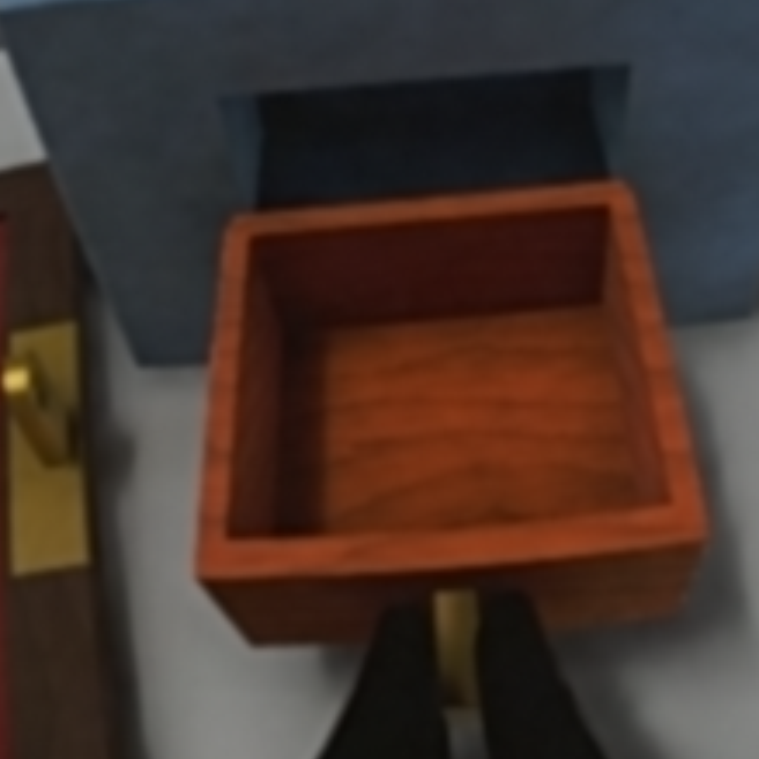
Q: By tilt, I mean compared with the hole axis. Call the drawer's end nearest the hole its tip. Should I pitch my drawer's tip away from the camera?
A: Yes.
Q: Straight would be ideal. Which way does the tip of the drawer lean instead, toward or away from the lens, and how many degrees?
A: Toward the lens, 3°
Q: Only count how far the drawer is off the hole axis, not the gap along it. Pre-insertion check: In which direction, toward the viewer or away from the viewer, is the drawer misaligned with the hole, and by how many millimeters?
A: Away from the viewer, 11 mm
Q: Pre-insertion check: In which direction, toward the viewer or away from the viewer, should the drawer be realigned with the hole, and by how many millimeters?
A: Toward the viewer, 11 mm
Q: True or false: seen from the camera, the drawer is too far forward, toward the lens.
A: False
